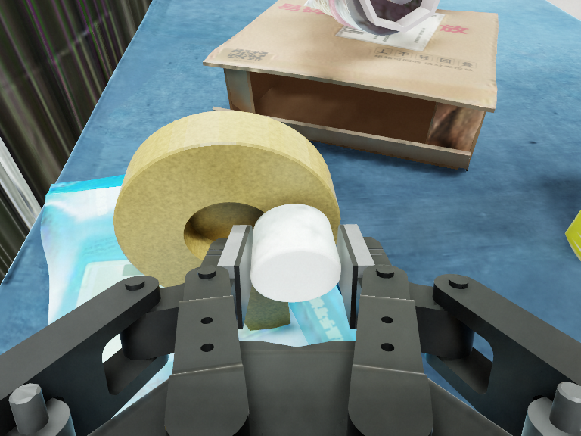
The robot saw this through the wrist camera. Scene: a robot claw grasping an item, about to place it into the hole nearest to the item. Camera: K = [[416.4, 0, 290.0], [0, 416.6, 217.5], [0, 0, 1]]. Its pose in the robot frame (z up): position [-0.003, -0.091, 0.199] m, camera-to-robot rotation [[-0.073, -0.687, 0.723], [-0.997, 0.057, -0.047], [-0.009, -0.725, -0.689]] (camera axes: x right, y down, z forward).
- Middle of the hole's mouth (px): (230, 237)
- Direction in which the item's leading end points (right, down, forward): [-0.07, -0.72, 0.69]
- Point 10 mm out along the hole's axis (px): (230, 255)
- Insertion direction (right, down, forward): [-0.09, -0.69, 0.72]
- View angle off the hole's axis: 46°
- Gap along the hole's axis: 3.2 mm
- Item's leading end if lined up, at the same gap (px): (230, 242)
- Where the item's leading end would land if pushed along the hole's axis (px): (291, 225)
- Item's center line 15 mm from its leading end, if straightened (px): (295, 258)

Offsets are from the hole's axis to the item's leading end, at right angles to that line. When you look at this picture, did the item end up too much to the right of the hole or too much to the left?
right

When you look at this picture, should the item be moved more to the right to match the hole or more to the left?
left

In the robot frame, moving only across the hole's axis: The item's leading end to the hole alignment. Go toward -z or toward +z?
-z

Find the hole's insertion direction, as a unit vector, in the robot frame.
[1.00, 0.01, 0.00]

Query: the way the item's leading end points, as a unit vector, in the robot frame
[1.00, 0.00, 0.04]

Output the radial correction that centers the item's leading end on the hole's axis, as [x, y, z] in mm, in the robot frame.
[-0.3, 25.0, -4.6]

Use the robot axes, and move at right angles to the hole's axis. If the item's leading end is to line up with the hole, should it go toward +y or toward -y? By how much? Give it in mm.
25.0 mm +y

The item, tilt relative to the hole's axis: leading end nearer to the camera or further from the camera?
Nearer

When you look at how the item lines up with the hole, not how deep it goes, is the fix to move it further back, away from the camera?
Yes
